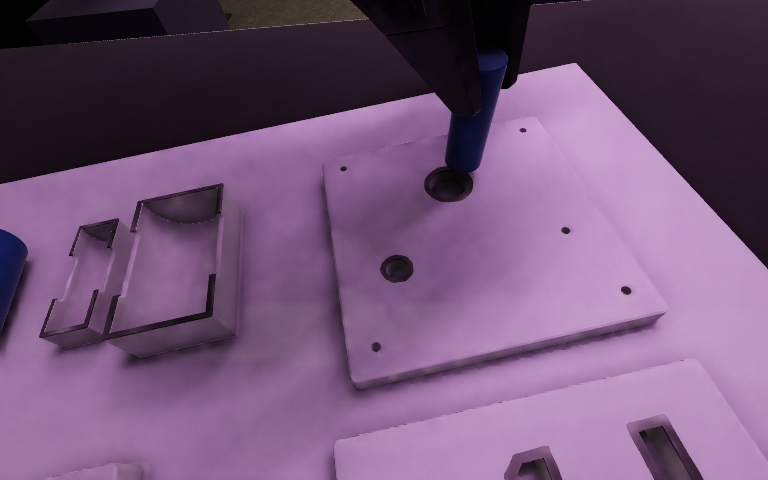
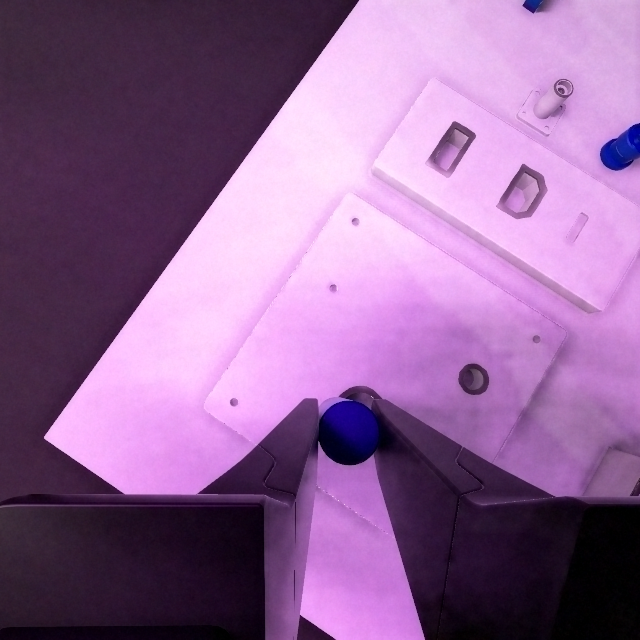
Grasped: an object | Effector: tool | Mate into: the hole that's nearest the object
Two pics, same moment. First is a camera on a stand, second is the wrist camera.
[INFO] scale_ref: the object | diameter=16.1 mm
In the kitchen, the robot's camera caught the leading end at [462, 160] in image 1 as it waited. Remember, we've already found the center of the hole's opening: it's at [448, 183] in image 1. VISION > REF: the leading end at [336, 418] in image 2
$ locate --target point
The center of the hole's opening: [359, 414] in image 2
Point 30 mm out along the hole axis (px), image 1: [451, 130]
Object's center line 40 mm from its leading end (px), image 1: [478, 81]
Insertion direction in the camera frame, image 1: [0.11, 0.56, 0.82]
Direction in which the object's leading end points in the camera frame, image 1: [0.04, 0.51, 0.86]
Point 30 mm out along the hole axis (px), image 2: [372, 428]
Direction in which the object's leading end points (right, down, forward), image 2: [-0.03, 0.19, 0.98]
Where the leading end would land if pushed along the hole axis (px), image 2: [335, 415]
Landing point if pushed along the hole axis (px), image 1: [461, 170]

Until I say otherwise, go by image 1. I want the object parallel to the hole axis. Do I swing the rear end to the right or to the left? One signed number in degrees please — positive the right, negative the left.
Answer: -4

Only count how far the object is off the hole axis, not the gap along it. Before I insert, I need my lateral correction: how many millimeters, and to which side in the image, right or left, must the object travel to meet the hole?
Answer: 5.6 mm, left

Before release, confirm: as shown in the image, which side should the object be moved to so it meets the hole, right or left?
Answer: Left

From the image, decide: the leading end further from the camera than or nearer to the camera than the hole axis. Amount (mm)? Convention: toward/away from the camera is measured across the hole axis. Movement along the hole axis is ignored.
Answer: Further, 8.4 mm

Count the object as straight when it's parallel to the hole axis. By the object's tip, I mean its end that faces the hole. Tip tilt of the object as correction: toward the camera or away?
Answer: As correction, the tip should be tilted 3° toward the camera.

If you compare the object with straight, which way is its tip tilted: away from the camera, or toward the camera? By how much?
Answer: Away from the camera, 3 degrees

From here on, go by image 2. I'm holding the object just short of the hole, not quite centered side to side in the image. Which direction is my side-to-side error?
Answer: Leftward.

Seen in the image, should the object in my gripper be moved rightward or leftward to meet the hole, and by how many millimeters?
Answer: Rightward, 10.1 mm
